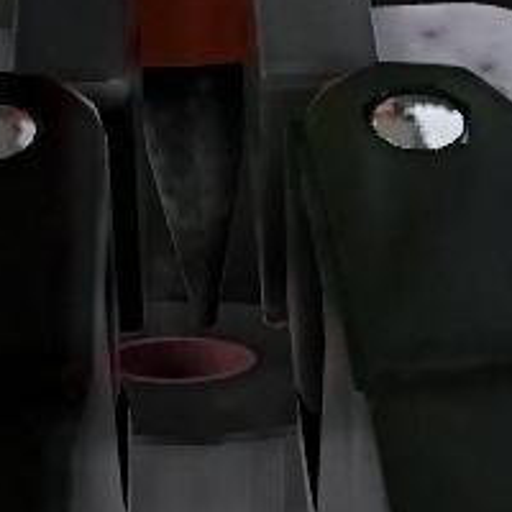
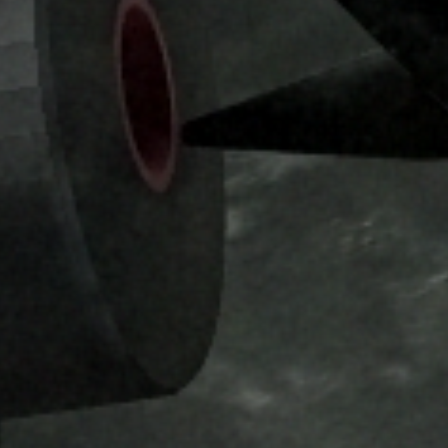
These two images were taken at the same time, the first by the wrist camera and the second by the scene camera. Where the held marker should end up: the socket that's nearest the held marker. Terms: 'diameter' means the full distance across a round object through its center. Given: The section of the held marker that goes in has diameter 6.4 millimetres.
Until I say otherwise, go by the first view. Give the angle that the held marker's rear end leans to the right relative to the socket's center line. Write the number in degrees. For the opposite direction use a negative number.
-3

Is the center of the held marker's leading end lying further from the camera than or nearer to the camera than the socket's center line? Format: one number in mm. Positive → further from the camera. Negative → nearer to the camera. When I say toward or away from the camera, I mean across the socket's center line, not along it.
2.3

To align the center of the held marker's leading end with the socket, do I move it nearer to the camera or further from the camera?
Nearer
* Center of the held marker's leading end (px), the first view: [207, 327]
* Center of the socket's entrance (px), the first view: [176, 358]
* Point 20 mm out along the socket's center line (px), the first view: [172, 116]
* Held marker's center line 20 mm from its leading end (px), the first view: [192, 87]
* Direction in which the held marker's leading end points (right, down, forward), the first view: [0.06, 0.98, 0.19]
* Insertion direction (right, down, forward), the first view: [0.01, 0.98, 0.20]
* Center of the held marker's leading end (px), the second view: [180, 135]
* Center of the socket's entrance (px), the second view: [147, 89]
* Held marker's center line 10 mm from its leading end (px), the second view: [338, 111]
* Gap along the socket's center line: 2.0 mm
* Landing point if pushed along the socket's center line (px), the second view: [148, 140]
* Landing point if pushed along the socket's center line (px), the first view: [207, 350]

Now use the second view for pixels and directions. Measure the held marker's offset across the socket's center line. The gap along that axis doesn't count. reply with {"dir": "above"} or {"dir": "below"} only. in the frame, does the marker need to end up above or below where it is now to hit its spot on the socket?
{"dir": "above"}

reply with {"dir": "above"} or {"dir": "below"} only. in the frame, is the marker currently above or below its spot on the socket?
{"dir": "below"}

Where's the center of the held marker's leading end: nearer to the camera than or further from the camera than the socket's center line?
Nearer
